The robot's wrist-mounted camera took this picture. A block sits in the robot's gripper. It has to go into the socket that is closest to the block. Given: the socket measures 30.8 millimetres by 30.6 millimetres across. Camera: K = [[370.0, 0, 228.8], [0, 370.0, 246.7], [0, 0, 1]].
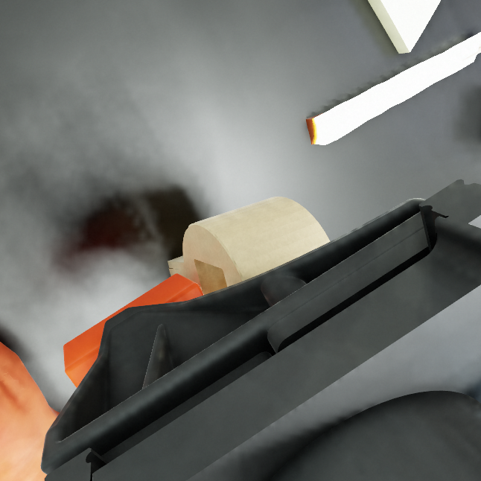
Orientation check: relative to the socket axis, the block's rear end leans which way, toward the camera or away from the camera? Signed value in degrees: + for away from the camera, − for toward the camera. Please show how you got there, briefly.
Leading end at [201, 302]
10 mm back along its center line: [183, 315]
If it were straight, that would be at [181, 311]
The difference has a component of 0.6 px away from the camera
At about 0.55 px/mm, that's 0.6 / 0.55 = 1.1 mm
Its rear end leans asin(1.1 / 10) = 6° that way, so its leading end points toward the camera
Answer: 6
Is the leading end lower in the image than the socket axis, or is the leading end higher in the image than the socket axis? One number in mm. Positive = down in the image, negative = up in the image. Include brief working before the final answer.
Leading end at [201, 302], socket at [215, 295]
Gap along the axis ≈ 4.7 mm
Pushed straight in, it lands at [210, 298]
Its miss has a component of 1.4 px down in the image
Scale that way ≈ 2.18 px/mm
Offset = 1.4 / 2.18 = 0.6 mm
Answer: 0.6
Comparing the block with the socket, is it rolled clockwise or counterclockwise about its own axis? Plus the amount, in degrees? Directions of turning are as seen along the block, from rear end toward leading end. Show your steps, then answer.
Across its leading end, its midline runs from [186, 276] to [215, 327]
Matched to the socket, that would run from [186, 276] to [214, 327]
So it's rolled about 2° counterclockwise
Answer: 2° counterclockwise
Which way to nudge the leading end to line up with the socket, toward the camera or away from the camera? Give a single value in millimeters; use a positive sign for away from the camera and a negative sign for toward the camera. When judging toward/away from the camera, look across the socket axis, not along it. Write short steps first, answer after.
Leading end at [201, 302], socket at [215, 295]
Gap along the axis ≈ 4.7 mm
Pushed straight in, it lands at [210, 298]
Its miss has a component of 6.4 px away from the camera
Scale that way ≈ 0.72 px/mm
Offset = 6.4 / 0.72 = 8.9 mm
Answer: -8.9
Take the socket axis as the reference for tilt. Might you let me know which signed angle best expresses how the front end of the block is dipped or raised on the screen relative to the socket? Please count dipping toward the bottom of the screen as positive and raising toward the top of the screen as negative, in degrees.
-11°
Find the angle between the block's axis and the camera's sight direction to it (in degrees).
79
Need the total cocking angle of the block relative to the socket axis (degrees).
13
